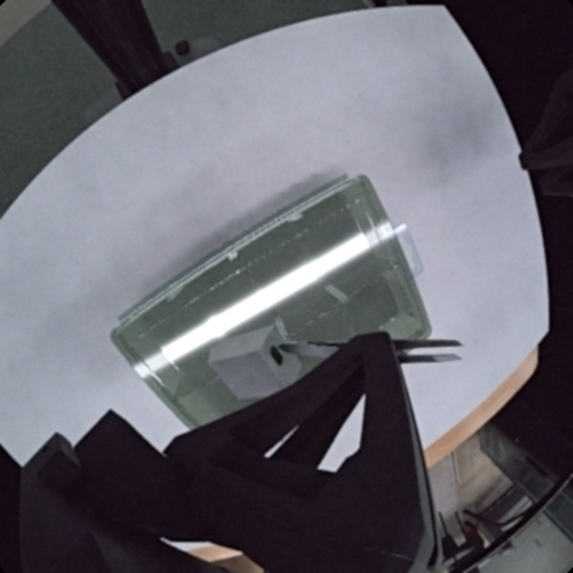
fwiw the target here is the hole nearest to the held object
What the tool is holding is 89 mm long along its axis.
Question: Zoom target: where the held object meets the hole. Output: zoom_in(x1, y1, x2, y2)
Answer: zoom_in(210, 290, 330, 410)
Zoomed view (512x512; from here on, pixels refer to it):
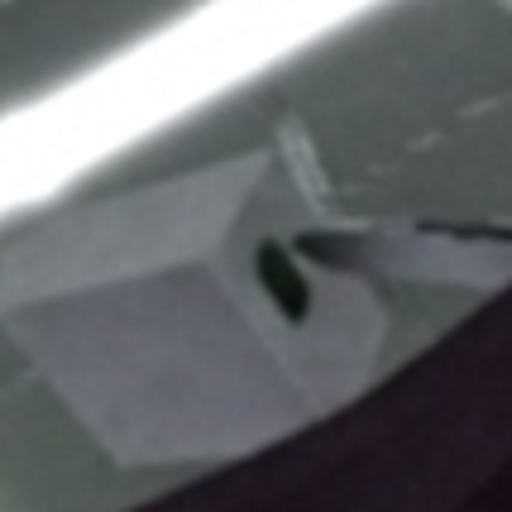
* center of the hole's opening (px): (283, 281)
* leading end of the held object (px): (295, 245)
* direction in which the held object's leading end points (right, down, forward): [-0.66, 0.13, 0.74]
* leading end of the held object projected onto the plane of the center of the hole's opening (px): (274, 250)
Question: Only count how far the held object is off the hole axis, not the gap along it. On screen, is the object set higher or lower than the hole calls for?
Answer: higher
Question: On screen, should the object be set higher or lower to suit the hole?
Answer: lower
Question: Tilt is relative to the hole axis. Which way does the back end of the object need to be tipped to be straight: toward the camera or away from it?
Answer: The back end needs to be tipped away from the camera.
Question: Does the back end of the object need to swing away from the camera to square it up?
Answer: Yes
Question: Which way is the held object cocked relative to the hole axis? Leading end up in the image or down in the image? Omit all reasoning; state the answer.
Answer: up
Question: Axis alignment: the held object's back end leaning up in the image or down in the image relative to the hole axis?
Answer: down
